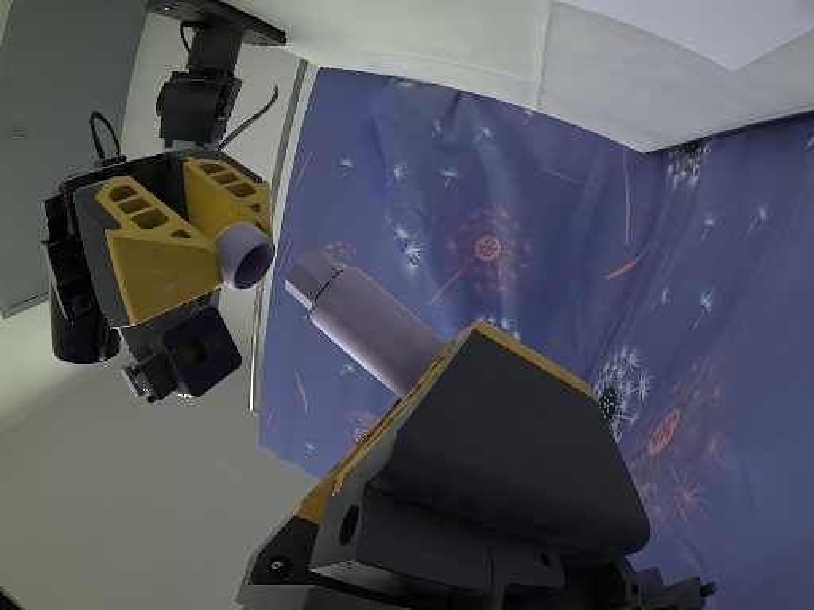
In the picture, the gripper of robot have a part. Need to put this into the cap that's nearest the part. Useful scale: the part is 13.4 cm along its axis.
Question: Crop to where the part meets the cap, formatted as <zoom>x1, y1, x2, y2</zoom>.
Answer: <zoom>170, 60, 490, 380</zoom>
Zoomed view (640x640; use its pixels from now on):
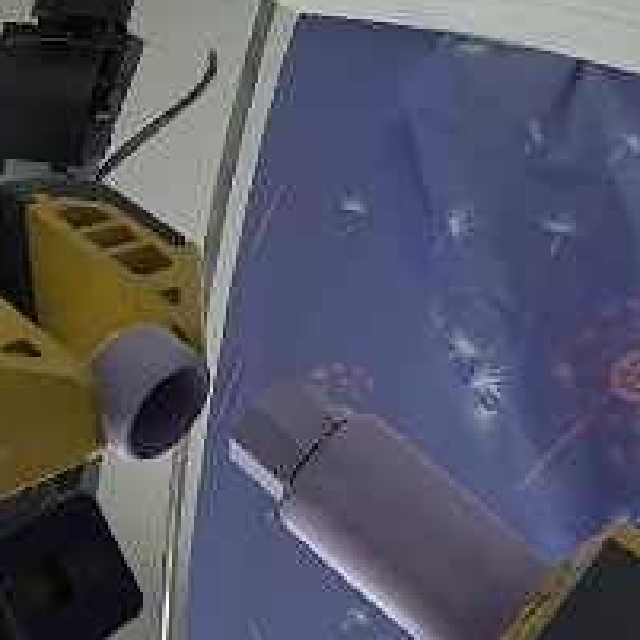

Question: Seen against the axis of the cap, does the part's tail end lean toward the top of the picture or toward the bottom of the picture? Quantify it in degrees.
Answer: 4° down

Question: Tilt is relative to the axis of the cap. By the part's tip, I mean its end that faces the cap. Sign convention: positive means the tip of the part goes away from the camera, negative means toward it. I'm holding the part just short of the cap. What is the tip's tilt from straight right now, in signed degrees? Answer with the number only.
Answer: -5

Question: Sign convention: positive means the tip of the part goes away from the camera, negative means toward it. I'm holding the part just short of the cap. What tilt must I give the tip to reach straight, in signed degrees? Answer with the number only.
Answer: 5
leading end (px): (265, 415)
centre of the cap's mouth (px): (169, 413)
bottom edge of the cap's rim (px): (136, 457)
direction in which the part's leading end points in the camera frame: [-0.77, -0.64, 0.06]
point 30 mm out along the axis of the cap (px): (300, 519)

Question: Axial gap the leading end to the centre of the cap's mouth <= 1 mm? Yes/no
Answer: no
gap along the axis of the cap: 15.9 mm
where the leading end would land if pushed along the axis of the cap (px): (197, 363)
